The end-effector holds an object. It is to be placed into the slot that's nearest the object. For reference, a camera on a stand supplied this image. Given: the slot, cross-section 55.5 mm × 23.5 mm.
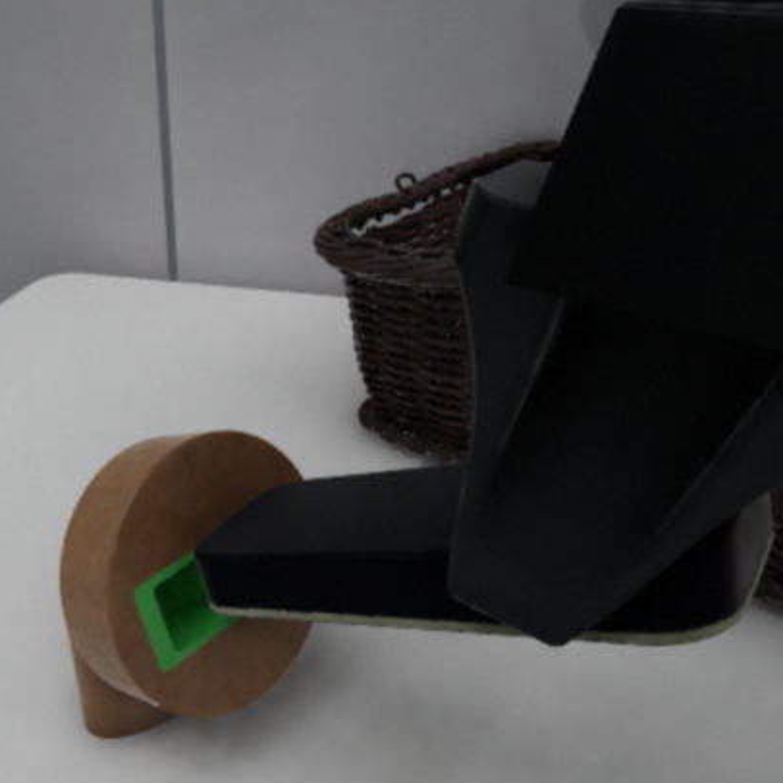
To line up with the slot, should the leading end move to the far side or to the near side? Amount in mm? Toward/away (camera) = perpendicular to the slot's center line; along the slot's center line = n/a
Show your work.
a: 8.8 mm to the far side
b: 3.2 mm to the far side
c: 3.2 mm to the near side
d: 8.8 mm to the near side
Leading end at (236, 545), slot at (227, 577)
Gap along the axis ≈ 10.7 mm
Pushed straight in, it lands at (211, 542)
Its miss has a component of 20.9 px to the near side
Scale that way ≈ 2.38 px/mm
Offset = 20.9 / 2.38 = 8.8 mm
=> a
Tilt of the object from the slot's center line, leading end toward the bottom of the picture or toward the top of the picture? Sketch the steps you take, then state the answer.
Leading end at (236, 545)
50 mm back along its center line: (405, 541)
If it were straight, that would be at (389, 560)
The difference has a component of 22.0 px toward the top of the picture
At about 4.21 px/mm, that's 22.0 / 4.21 = 5.2 mm
Its rear end leans asin(5.2 / 50) = 6° that way, so its leading end points toward the bottom of the picture
=> down
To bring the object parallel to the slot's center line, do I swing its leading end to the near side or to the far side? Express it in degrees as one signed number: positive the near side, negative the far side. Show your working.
If it were straight, the object would be seen about 45° from end-on
It's seen about 52° from end-on
Its rear end leans 52 - 45 = 7° to the far side, so its leading end points to the near side
=> -7
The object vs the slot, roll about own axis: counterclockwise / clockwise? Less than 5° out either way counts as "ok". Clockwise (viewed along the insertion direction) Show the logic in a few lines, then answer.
Across its leading end, its midline runs from (226, 516) to (245, 572)
Matched to the slot, that would run from (226, 517) to (245, 572)
So it's rolled about 1° clockwise
=> ok
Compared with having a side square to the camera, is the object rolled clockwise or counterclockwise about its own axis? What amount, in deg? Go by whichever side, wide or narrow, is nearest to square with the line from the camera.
26° counterclockwise
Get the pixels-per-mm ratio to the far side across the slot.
2.3
